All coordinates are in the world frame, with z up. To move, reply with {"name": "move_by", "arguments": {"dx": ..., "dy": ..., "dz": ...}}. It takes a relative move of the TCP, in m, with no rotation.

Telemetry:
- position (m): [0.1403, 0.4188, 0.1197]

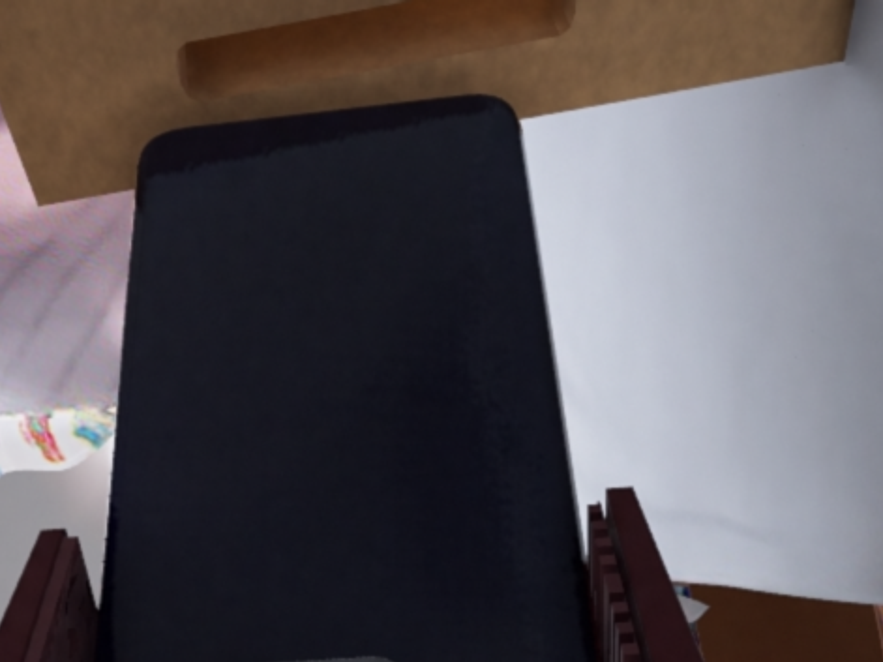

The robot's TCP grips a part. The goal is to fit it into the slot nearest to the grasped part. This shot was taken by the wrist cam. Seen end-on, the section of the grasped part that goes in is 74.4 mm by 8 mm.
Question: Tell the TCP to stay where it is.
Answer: {"name": "move_by", "arguments": {"dx": 0.0000, "dy": 0.0000, "dz": 0.0000}}
